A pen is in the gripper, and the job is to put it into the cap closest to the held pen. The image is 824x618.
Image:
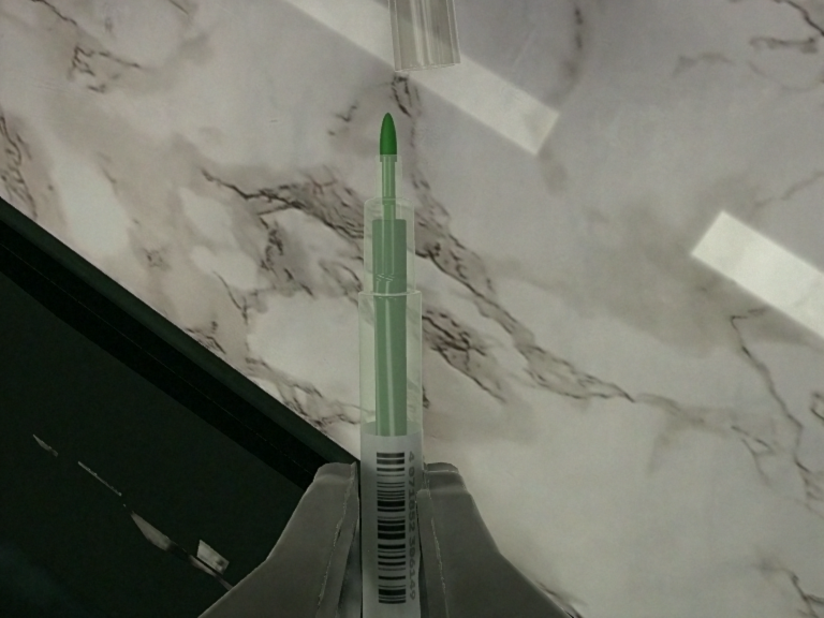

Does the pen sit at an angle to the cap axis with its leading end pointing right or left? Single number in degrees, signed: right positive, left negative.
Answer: 6
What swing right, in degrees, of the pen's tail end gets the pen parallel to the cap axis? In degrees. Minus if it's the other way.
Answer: 6
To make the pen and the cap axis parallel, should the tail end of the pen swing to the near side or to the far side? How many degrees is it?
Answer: far side, 3°
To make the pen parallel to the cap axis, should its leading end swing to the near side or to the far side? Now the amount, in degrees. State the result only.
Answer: near side, 3°
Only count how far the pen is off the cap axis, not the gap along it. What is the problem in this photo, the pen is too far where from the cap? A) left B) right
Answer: A
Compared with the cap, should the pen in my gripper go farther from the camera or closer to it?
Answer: It should go farther from the camera.
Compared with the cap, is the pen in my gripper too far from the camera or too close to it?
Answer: It's too close to the camera.
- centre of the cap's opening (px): [427, 67]
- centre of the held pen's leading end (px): [387, 112]
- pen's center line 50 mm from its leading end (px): [391, 437]
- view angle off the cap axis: 87°
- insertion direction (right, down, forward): [-0.11, -0.97, -0.20]
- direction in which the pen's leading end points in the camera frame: [-0.01, -0.99, -0.14]
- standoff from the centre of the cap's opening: 6 mm
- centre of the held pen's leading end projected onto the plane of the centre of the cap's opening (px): [382, 69]
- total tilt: 7°
